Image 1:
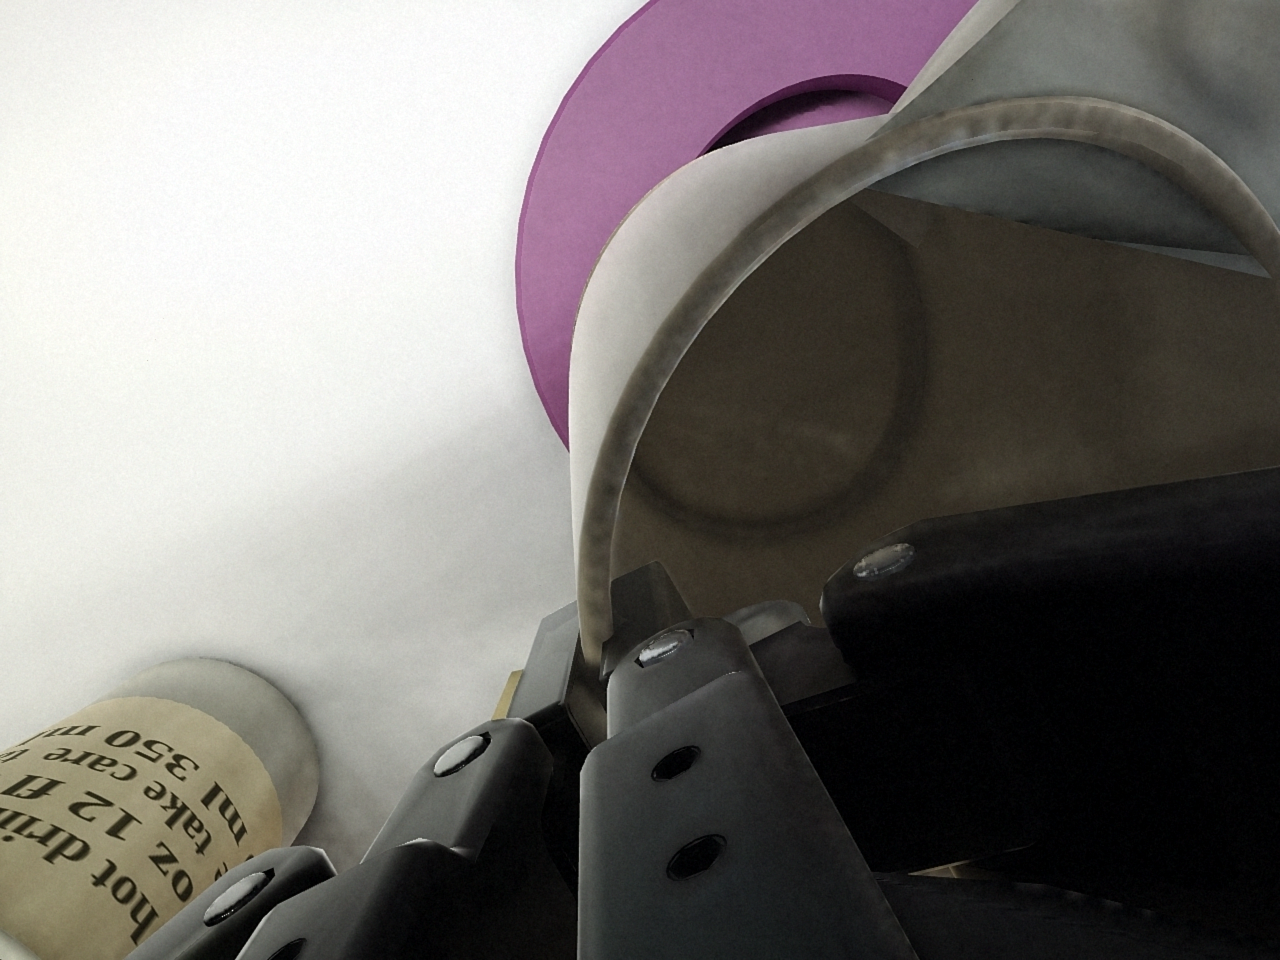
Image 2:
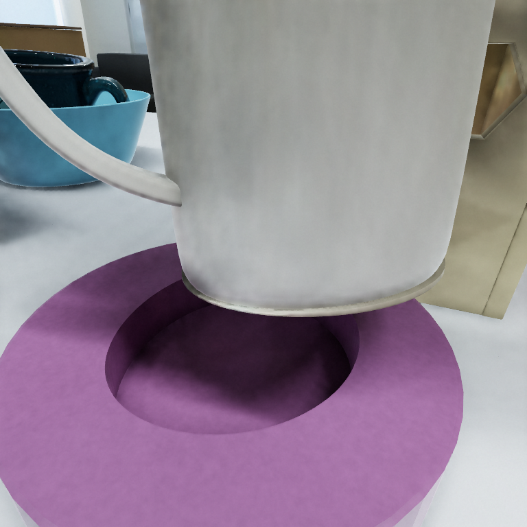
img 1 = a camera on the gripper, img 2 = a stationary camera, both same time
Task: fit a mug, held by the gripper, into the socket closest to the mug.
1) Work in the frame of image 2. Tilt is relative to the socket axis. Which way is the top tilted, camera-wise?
Away from the camera.
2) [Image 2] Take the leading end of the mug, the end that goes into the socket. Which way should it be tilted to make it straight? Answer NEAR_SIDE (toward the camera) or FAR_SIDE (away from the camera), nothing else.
FAR_SIDE
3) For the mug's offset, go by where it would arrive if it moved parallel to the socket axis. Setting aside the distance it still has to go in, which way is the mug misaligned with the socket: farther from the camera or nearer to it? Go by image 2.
Farther
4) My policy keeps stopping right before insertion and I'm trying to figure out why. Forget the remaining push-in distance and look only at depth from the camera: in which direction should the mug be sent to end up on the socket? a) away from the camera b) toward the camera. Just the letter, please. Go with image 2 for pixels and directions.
b
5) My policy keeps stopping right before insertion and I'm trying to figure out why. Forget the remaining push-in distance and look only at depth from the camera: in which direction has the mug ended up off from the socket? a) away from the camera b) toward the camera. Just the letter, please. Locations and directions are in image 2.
a
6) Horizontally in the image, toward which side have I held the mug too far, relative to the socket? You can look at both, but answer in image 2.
The right.
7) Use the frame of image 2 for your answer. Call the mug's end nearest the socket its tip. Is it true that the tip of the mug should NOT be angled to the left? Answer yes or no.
no
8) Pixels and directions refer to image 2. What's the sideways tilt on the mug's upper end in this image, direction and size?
Left, 3°
